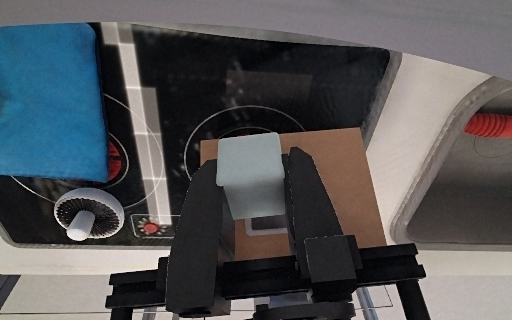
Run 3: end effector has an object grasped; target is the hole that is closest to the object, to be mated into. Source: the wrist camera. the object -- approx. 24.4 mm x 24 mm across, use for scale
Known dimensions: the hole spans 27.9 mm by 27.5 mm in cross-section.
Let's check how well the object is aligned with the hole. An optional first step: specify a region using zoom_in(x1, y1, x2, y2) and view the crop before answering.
zoom_in(130, 130, 320, 320)
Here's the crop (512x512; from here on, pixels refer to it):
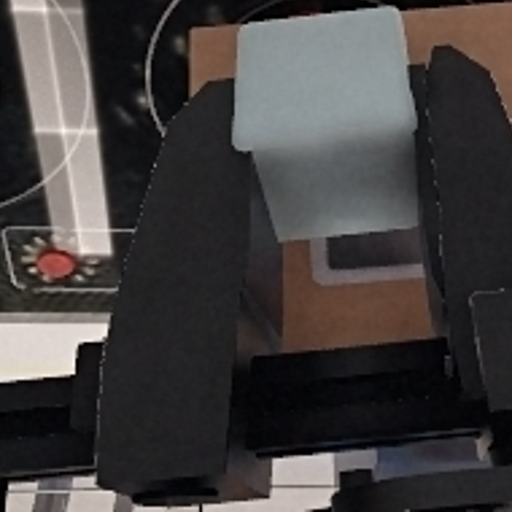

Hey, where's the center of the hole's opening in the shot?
[393, 192]

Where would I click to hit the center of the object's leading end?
[340, 174]

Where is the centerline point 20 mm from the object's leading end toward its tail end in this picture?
[324, 88]

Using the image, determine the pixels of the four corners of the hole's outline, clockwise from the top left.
[316, 130], [457, 118], [476, 259], [325, 271]

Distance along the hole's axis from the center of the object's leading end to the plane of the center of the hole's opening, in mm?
Hard to tell from nearly end-on: roughly 21 to 38 mm. A side view would settle it.

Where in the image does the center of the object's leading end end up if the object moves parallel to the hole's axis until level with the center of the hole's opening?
[345, 215]

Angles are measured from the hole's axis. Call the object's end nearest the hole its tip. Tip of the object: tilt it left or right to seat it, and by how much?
Left by 5°

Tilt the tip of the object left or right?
Left

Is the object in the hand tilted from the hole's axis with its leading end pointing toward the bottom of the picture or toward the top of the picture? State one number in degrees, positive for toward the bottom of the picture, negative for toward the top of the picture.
+21

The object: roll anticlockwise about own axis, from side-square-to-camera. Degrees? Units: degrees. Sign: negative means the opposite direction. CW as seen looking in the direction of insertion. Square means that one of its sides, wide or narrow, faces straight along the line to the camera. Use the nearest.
-6

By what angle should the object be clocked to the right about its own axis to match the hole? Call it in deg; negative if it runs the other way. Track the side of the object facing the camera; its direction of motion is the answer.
0

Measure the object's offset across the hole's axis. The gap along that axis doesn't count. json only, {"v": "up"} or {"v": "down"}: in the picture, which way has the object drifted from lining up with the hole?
{"v": "down"}

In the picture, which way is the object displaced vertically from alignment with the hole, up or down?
Down
